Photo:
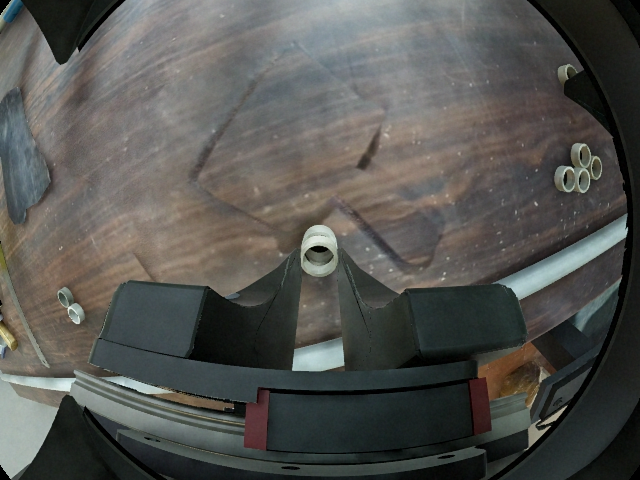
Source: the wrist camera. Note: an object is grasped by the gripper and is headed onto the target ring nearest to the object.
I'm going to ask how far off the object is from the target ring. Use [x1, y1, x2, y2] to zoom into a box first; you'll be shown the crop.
[270, 210, 370, 310]
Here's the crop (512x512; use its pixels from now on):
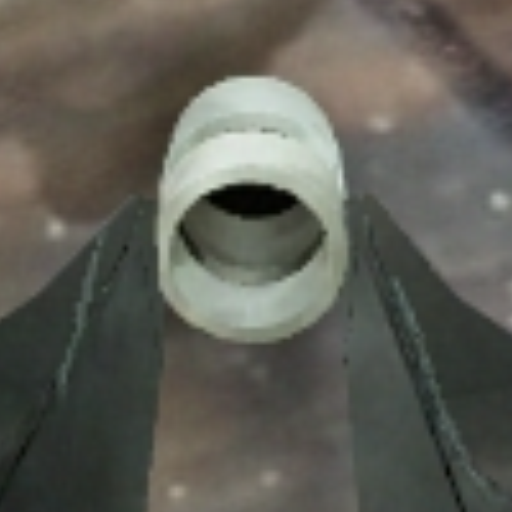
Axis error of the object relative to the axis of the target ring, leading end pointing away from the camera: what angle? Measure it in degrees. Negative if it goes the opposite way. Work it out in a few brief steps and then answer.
Leading end at [252, 217]
10 mm back along its center line: [249, 254]
If it were straight, that would be at [250, 249]
The difference has a component of 5.7 px away from the camera
At about 8.77 px/mm, that's 5.7 / 8.77 = 0.6 mm
Its back end leans asin(0.6 / 10) = 3° that way, so its leading end points toward the camera
So: -3
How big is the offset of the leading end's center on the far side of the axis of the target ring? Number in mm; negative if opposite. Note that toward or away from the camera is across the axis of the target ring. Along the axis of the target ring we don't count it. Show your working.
Leading end at [252, 217], target ring at [252, 199]
Gap along the axis ≈ 1.5 mm
Pushed straight on, it lands at [252, 212]
Its miss has a component of 13.0 px away from the camera
Scale that way ≈ 8.29 px/mm
Offset = 13.0 / 8.29 = 1.6 mm
So: 1.6
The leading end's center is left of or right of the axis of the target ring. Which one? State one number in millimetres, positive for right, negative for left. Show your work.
Leading end at [252, 217], target ring at [252, 199]
Gap along the axis ≈ 1.5 mm
Pushed straight on, it lands at [252, 212]
Its miss has a component of 1.6 px right
Scale that way ≈ 8.78 px/mm
Offset = 1.6 / 8.78 = 0.2 mm
So: 0.2
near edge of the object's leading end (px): [258, 129]
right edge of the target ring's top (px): [345, 205]
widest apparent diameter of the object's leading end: 187 px
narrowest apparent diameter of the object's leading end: 170 px
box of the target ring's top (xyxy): [159, 109, 345, 286]
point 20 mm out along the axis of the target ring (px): [247, 264]
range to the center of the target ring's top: 15.7 cm
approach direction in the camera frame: [0.02, -0.29, 0.96]
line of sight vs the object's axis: 24 deg
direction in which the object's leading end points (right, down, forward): [0.03, -0.36, 0.93]
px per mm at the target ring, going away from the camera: 8.3
